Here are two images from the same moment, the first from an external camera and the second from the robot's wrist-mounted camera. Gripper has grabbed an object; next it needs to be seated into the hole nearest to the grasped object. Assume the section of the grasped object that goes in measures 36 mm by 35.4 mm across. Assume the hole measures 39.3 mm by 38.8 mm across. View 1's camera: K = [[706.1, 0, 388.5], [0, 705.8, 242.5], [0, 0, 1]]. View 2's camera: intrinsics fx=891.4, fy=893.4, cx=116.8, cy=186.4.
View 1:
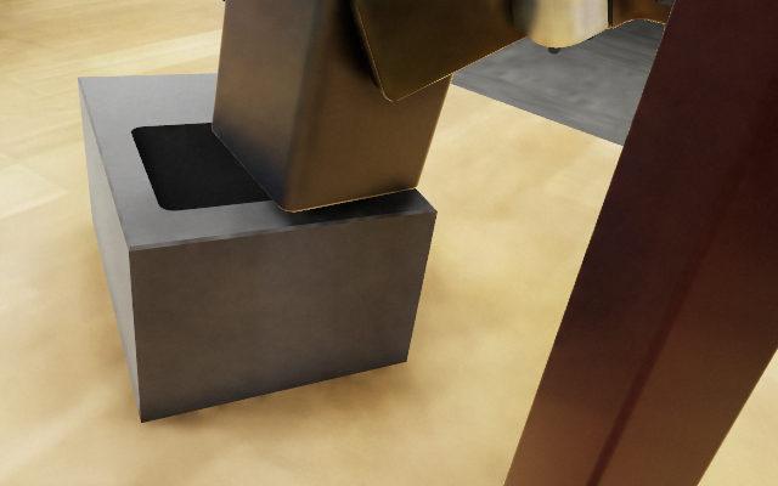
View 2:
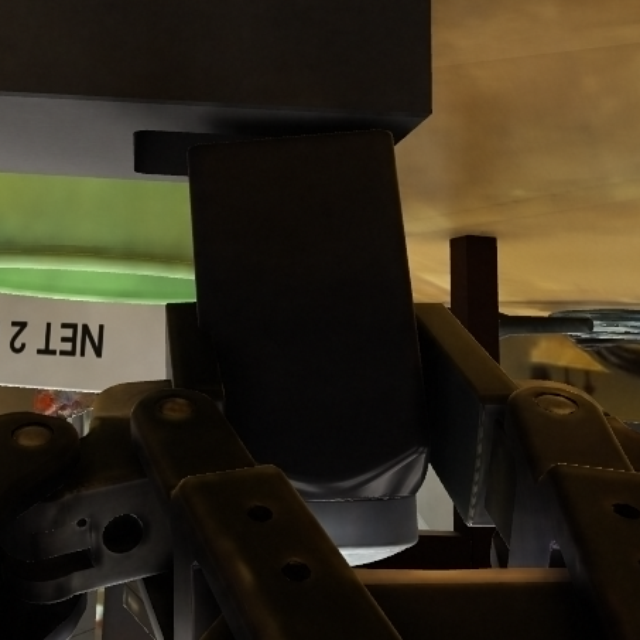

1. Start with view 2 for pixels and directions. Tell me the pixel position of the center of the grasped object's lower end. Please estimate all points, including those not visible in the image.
(289, 163)
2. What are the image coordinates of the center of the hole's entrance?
(227, 158)
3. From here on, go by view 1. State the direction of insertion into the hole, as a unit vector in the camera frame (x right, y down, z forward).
[-0.14, 0.83, 0.54]
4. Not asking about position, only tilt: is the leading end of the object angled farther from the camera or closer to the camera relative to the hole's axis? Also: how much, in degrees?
Farther, 3°
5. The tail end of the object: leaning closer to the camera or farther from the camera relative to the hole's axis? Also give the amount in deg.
Closer, 3°
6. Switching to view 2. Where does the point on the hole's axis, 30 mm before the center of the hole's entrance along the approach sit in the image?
(221, 302)
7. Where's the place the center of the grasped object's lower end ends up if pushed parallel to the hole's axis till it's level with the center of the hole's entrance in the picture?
(290, 142)
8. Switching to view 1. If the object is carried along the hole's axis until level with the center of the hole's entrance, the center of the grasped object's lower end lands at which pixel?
(313, 174)
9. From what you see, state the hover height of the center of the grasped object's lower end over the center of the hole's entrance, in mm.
4.2 mm
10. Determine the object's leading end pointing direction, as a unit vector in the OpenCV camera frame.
[-0.23, 0.79, 0.57]
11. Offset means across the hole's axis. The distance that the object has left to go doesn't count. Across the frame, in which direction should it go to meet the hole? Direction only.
left
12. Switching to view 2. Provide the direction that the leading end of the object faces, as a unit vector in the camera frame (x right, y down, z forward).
[-0.02, -0.97, 0.26]
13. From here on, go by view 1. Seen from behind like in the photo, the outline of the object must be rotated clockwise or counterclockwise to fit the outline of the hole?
clockwise
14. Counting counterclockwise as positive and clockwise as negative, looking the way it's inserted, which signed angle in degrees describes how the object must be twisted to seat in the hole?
-11°
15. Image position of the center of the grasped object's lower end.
(315, 157)
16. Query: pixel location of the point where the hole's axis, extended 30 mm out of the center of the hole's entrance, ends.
(235, 27)
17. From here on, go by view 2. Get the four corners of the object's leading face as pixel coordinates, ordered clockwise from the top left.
(184, 143), (393, 126), (379, 181), (207, 193)
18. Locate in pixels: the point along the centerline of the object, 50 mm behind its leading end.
(308, 436)
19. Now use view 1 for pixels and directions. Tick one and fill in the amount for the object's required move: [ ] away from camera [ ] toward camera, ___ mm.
Away from camera, 4.7 mm
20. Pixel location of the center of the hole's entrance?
(232, 158)
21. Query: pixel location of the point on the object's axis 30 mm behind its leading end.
(340, 28)
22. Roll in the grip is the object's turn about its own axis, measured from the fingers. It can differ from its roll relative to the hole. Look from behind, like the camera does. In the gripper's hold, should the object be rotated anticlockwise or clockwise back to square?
It should be rotated clockwise by 11 degrees.
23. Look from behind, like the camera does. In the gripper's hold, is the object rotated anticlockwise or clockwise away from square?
It's rotated anticlockwise by 11 degrees.
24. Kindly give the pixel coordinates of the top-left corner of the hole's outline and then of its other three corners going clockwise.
(128, 127), (286, 118), (343, 192), (161, 212)
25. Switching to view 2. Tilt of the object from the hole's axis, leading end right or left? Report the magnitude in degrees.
Left, 5°
